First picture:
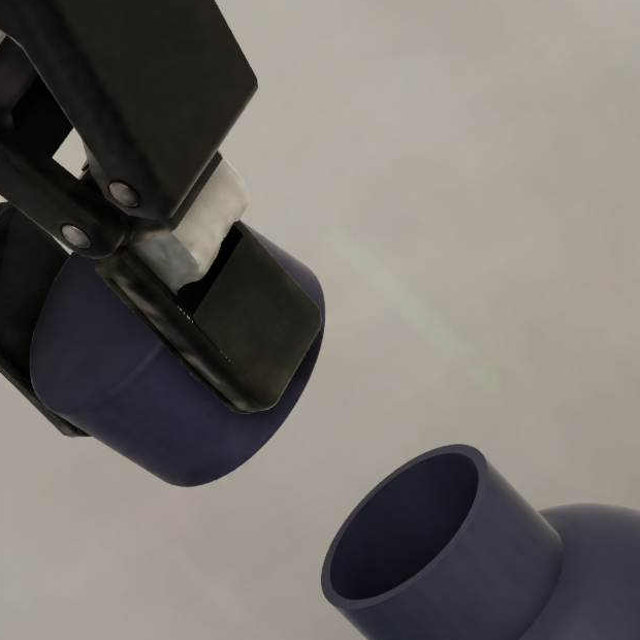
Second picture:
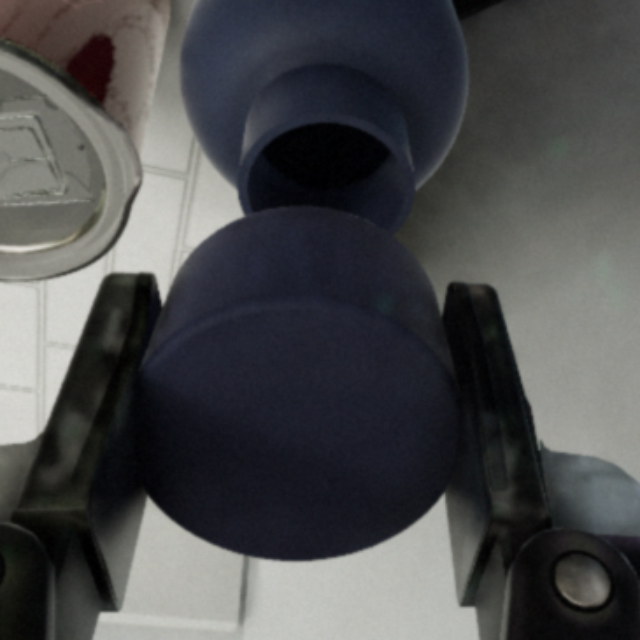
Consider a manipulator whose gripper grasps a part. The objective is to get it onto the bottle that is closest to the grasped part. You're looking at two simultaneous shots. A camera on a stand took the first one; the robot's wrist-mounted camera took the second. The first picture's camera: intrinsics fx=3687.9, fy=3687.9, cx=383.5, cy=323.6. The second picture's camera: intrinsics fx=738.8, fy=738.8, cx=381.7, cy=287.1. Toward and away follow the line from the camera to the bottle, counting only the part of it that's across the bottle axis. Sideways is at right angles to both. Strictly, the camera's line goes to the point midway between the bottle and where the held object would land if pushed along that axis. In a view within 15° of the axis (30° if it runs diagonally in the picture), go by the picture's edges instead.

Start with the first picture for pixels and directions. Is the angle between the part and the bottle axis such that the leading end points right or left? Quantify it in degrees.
Right, 11°

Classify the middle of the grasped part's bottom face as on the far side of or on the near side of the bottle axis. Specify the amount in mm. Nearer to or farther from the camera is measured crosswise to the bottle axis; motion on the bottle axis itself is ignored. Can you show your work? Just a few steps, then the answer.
The first picture: leading end at (237, 374), bottle at (403, 525)
The second picture: leading end at (304, 329), bottle at (327, 193)
Let g be the gap along the axis, d the offset away from the first picture's camera, and s the offset to the right in the first picture
s ≈ -2.2 mm
In the first picture it looks 36.7 mm out along the axis: 0.89 g + 0.46 d = 36.7
In the second picture it looks -3.7 mm across the axis (right is positive): 0.84 d - 0.55 s = -3.7
Solving: g = 44.3 mm, d = -5.8 mm
Answer: Near side, 5.8 mm

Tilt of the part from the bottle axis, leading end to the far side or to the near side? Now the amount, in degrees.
Far side, 8°
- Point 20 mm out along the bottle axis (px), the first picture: (329, 449)
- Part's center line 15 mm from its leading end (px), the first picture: (171, 331)
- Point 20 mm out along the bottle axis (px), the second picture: (327, 254)
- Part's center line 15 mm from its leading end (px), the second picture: (301, 387)
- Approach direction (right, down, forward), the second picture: [-0.06, -0.67, 0.74]
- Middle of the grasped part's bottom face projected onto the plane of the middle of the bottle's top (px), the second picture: (308, 172)
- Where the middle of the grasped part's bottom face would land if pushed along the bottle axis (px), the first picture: (405, 546)

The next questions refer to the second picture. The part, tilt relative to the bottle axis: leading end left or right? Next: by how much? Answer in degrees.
Right, 1°
